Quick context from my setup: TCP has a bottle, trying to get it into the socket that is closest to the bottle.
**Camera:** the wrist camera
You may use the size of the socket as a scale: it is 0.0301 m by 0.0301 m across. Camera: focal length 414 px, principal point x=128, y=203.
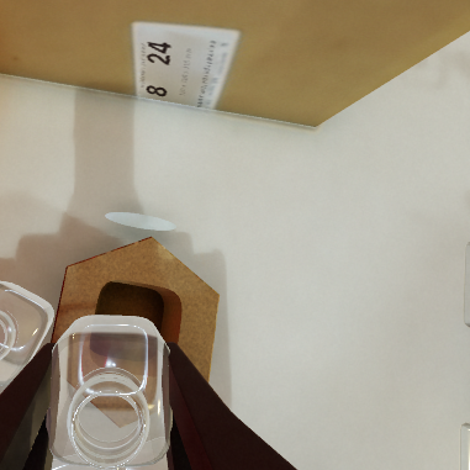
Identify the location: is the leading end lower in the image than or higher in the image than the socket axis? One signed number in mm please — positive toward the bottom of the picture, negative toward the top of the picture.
10
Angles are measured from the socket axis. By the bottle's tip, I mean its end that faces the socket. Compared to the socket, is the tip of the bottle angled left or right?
Right.
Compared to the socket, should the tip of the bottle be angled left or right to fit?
Left.
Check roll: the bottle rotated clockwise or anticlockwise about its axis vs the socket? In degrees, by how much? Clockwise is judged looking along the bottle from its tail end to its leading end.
anticlockwise, 8.8°
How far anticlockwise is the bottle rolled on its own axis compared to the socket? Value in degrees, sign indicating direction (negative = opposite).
8.8
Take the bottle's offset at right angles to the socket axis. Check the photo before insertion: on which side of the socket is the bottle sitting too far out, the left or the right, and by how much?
The left, 9 mm
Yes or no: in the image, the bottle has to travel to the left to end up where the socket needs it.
No
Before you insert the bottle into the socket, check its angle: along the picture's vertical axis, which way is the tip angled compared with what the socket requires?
Up
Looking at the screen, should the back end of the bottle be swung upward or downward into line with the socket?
upward
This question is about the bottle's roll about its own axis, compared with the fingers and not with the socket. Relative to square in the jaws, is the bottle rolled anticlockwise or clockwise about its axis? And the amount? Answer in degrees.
clockwise, 1.4°
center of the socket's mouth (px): x=136, y=327
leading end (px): x=112, y=360
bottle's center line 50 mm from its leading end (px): x=109, y=411
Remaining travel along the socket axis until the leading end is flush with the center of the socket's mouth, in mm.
Hard to tell when looking along the axis: about 0 to 9 mm. A side view would settle it.
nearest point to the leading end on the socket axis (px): x=138, y=328
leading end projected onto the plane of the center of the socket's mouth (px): x=111, y=357
